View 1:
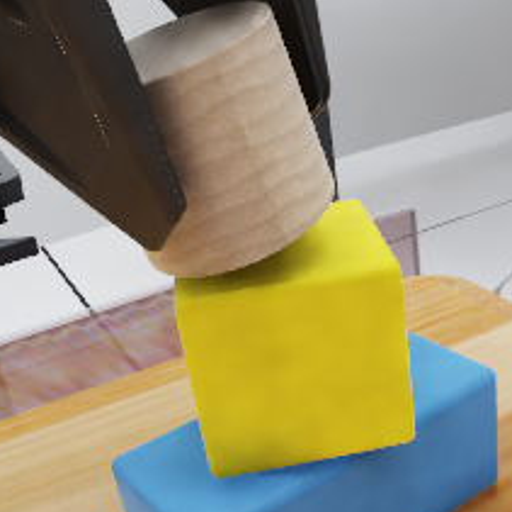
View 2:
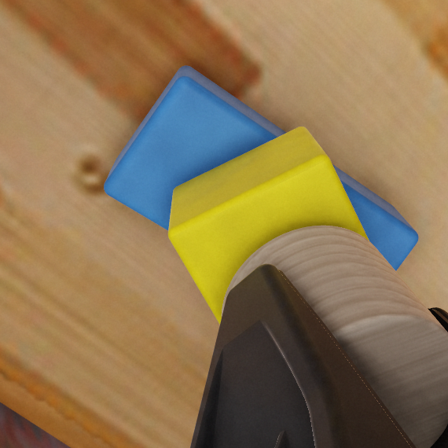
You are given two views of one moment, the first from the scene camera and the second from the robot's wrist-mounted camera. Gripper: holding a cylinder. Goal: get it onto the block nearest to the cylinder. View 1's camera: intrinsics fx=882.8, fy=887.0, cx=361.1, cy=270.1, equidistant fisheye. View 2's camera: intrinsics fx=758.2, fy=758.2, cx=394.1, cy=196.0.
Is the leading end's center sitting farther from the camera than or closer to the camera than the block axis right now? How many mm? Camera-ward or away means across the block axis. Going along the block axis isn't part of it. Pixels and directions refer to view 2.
farther, 4.8 mm
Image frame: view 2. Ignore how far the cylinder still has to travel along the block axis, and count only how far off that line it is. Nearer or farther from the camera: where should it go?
nearer
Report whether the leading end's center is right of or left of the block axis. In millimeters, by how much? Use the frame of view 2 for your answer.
right, 1.4 mm
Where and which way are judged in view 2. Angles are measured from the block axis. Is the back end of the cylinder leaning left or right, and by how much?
Right, 7.2°
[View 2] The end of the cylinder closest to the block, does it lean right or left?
It leans left.
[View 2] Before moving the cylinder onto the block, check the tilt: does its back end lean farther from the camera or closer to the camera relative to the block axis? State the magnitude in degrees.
farther, 12.1°
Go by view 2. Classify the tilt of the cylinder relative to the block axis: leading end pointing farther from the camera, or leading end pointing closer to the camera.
closer
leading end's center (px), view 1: (240, 218)
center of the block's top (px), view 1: (276, 243)
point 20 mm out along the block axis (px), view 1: (258, 118)
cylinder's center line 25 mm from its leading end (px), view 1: (177, 70)
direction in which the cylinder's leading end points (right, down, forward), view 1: [0.30, 0.80, 0.51]
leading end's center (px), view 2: (308, 303)
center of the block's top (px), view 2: (288, 271)
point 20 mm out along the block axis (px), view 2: (303, 316)
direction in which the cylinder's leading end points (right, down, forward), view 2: [-0.41, -0.40, 0.82]
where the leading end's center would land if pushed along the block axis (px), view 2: (304, 291)
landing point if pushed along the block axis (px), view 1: (245, 250)
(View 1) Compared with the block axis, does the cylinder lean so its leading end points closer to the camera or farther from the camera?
farther
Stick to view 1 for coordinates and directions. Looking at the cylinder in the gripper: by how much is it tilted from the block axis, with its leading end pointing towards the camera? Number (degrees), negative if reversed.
-5.9
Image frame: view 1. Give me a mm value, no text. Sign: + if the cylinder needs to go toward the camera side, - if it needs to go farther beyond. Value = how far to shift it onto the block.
-0.9
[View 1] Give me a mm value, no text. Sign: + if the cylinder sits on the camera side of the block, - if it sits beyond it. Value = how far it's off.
0.9
